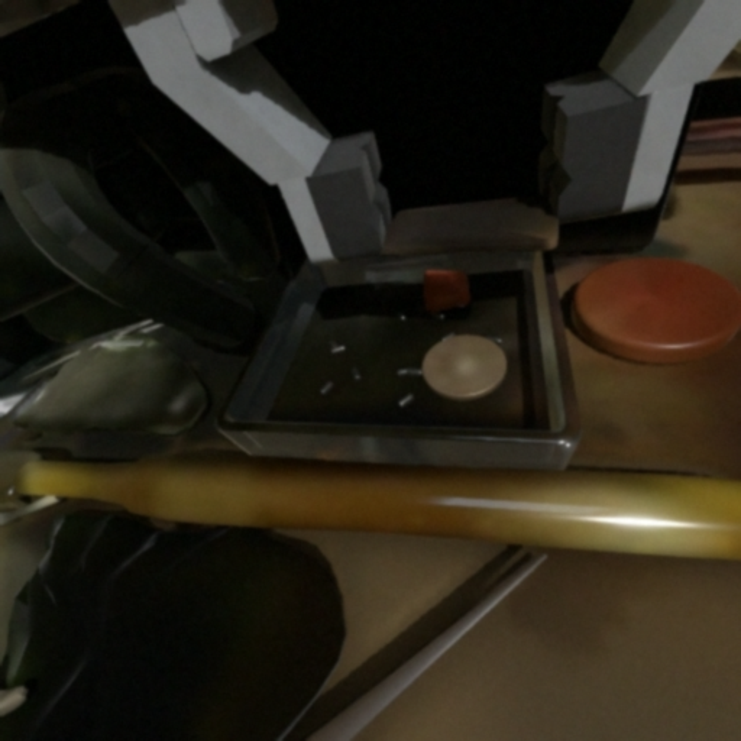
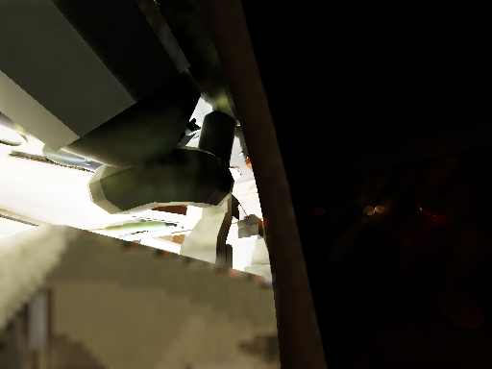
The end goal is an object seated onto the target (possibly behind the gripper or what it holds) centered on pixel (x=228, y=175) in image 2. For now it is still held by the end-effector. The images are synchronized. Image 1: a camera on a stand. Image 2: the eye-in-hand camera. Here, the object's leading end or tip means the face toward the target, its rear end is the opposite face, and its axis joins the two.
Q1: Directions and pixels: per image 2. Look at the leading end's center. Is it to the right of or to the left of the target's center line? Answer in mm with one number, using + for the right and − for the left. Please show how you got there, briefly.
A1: Leading end at [233, 210], target at [228, 175]
Gap along the axis ≈ 32.0 mm
Pushed straight on, it lands at [233, 175]
Its miss has a component of 5.3 px to the right
Scale that way ≈ 1.19 px/mm
Offset = 5.3 / 1.19 = 4.5 mm
So: 4.5
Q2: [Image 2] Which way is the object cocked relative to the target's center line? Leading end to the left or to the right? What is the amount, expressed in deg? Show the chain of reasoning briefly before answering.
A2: Leading end at [233, 210]
10 mm back along its center line: [233, 223]
If it were straight, that would be at [233, 223]
The difference has a component of 0.3 px to the right
At about 1.4 px/mm, that's 0.3 / 1.4 = 0.2 mm
Its rear end leans asin(0.2 / 10) = 1° that way, so its leading end points to the left
So: 1° left
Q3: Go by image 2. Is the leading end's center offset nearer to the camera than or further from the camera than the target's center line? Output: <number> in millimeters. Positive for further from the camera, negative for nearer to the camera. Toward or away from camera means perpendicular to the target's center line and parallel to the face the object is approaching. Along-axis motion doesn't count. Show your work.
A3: Image 2: leading end at [233, 210], target at [228, 175]
Image 1: leading end at [464, 232], target at [462, 363]
Let g be the gap along the axis, d the offset away from image 2's camera, and s the offset to the right in image 2
s ≈ 4.5 mm
In image 2 it looks 26.0 mm out along the axis: 0.8 g + 0.6 d - 0.01 s = 26.0
In image 1 it looks 23.9 mm out along the axis: 0.67 g - 0.41 d + 0.62 s = 23.9
Solving: g = 32.0 mm, d = 0.8 mm
So: 0.8
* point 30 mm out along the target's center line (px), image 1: [450, 255]
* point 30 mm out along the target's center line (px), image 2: [227, 207]
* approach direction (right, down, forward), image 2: [-0.03, -0.83, 0.56]
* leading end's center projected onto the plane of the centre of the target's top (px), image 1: [474, 351]
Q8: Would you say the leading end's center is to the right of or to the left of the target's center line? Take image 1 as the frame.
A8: right
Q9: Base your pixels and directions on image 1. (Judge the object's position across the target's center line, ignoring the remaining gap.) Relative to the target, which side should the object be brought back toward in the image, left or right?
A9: Left
